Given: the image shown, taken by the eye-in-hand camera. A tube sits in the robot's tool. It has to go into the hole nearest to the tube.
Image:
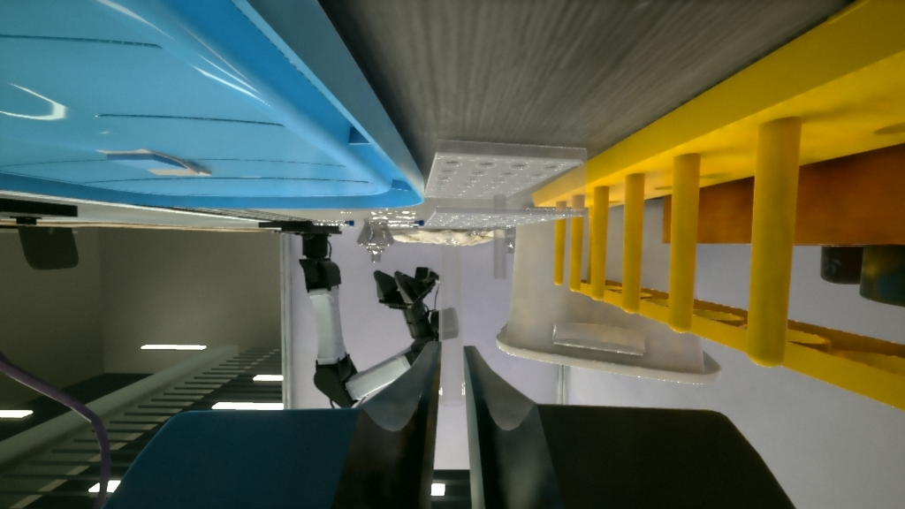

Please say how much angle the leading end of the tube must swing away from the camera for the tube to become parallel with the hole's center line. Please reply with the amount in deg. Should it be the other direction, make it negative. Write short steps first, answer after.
If it were straight, the tube would be seen about 89° from end-on
It's seen about 76° from end-on
Its rear end leans 89 - 76 = 13° toward the camera, so its leading end points away from the camera
So: -13

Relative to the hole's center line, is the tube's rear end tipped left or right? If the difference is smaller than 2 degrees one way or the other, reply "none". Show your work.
Leading end at [451, 238]
50 mm back along its center line: [451, 339]
If it were straight, that would be at [450, 334]
The difference has a component of 1.3 px right
At about 2.0 px/mm, that's 1.3 / 2.0 = 0.6 mm
Its rear end leans asin(0.6 / 50) = 1° that way, so its leading end points left
So: none
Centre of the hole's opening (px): [451, 215]
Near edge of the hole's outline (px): [451, 214]
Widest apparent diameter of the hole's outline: 26 px
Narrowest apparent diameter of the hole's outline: 2 px
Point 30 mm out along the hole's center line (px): [451, 271]
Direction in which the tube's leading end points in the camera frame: [-0.01, -0.98, 0.18]

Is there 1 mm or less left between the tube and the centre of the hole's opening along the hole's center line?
No
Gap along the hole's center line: 12.1 mm
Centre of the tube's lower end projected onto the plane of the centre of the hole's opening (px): [451, 214]
